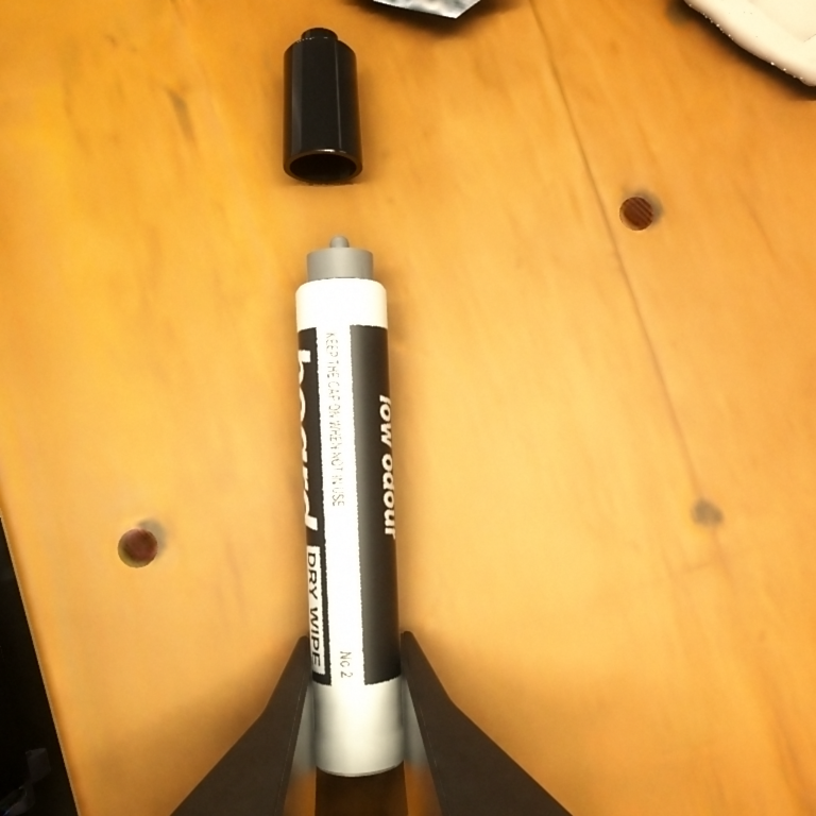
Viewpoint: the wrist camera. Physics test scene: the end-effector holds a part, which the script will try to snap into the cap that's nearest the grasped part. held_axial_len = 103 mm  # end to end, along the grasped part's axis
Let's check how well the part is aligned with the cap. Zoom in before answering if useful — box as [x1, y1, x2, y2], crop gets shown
[90, 0, 580, 490]
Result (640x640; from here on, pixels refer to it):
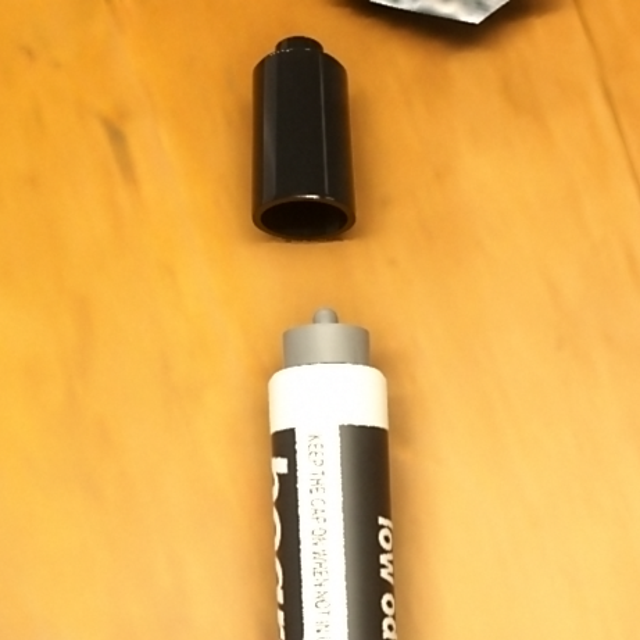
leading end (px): (324, 307)
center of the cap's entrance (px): (304, 219)
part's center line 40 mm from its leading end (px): (335, 567)
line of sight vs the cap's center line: 67°
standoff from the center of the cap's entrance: 17 mm
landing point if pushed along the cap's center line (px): (321, 199)

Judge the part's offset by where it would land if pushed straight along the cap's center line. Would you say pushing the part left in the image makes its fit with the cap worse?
No

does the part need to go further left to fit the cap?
yes

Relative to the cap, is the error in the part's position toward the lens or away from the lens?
Toward the lens

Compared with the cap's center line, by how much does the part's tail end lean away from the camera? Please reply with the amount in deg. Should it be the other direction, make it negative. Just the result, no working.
+3

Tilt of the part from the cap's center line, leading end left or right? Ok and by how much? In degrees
left, 1°
